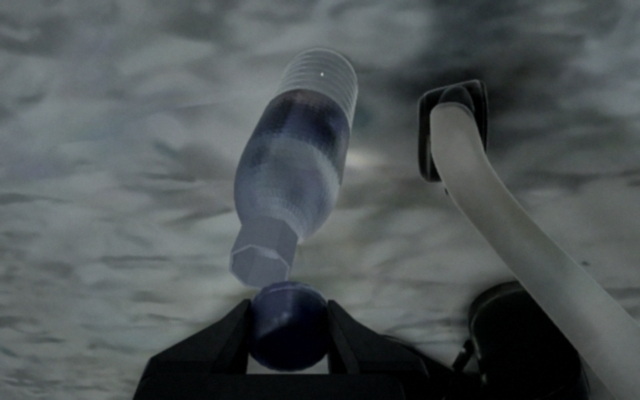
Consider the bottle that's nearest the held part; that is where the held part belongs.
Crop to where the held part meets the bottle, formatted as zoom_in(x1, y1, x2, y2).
zoom_in(200, 190, 390, 380)
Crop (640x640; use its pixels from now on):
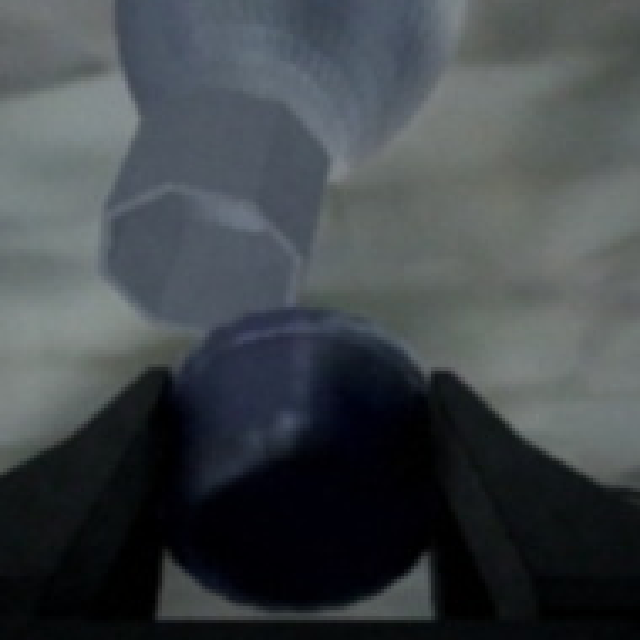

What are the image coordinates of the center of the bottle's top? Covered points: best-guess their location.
(199, 265)

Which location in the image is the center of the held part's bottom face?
(301, 388)

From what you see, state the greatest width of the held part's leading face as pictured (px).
251

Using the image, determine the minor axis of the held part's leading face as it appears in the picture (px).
172

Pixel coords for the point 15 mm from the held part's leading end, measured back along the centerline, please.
(298, 479)

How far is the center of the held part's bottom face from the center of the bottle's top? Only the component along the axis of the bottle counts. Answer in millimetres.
9.9 mm

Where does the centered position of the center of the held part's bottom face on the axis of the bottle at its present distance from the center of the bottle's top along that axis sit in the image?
(181, 318)

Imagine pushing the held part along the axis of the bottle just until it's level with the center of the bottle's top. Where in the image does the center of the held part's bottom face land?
(314, 333)

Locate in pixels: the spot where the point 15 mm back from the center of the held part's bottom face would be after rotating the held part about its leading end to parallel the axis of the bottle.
(279, 479)

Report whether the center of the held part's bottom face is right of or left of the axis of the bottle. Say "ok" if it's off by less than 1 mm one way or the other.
Right

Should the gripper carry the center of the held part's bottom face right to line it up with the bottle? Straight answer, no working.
No

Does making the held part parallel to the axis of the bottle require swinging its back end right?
No

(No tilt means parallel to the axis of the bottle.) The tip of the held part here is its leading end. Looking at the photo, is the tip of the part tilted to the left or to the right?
To the left.

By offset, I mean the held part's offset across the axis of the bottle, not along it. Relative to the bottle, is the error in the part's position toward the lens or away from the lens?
Away from the lens

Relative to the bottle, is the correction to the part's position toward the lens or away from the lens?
Toward the lens

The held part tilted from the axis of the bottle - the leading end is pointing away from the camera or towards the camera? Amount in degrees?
3 deg away

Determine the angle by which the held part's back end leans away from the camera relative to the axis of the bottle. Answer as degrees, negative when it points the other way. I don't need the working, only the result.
-3
